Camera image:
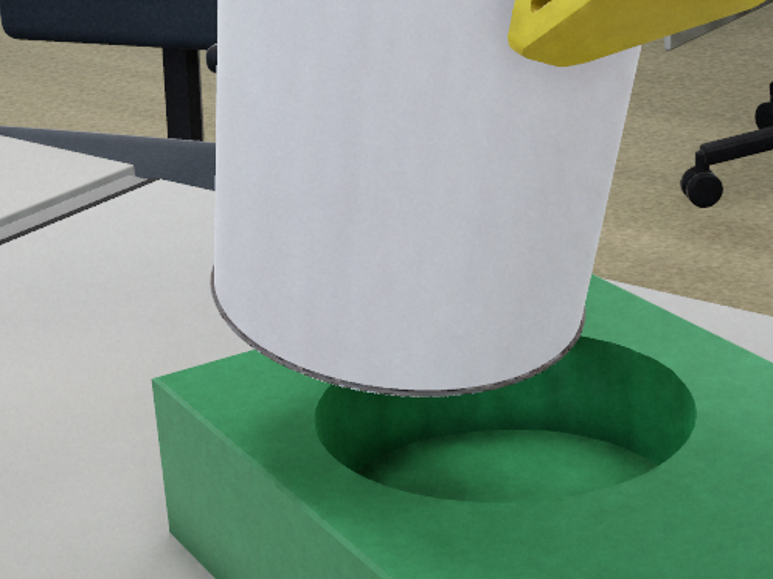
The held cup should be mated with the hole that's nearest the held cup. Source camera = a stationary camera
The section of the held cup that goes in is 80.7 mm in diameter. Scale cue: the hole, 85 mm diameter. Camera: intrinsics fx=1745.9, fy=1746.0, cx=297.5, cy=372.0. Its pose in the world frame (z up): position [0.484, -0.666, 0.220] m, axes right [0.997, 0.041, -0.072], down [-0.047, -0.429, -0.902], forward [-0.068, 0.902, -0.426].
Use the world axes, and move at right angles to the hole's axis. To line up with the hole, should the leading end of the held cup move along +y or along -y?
+y
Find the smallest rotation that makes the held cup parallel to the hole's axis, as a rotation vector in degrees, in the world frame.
[-8, -8, 0]
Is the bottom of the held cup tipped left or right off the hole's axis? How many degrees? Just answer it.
Left, 8.4°
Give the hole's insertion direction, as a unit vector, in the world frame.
[0.00, 0.00, -1.00]
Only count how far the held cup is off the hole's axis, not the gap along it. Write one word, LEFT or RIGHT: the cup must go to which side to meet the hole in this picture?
RIGHT
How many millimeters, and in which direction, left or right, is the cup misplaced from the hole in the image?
22 mm, left
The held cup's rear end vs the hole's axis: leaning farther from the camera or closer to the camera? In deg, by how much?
Closer, 8.0°
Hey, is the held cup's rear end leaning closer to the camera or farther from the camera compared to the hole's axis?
Closer
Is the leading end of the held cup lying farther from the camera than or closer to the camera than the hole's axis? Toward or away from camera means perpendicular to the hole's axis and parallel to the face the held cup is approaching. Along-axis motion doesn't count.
Closer
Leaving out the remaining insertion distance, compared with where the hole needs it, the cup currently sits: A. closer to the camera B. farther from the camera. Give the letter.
A
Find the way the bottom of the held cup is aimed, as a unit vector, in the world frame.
[-0.14, 0.14, -0.98]
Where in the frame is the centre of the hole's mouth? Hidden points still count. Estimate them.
[503, 407]
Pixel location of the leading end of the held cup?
[397, 296]
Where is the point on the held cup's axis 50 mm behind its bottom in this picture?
[421, 81]
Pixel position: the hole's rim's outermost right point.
[696, 400]
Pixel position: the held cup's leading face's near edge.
[391, 401]
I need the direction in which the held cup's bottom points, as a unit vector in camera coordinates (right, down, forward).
[-0.07, 0.83, 0.55]
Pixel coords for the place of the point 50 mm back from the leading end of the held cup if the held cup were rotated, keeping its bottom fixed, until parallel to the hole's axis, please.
[385, 68]
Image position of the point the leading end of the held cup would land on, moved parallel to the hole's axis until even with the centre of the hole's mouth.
[403, 423]
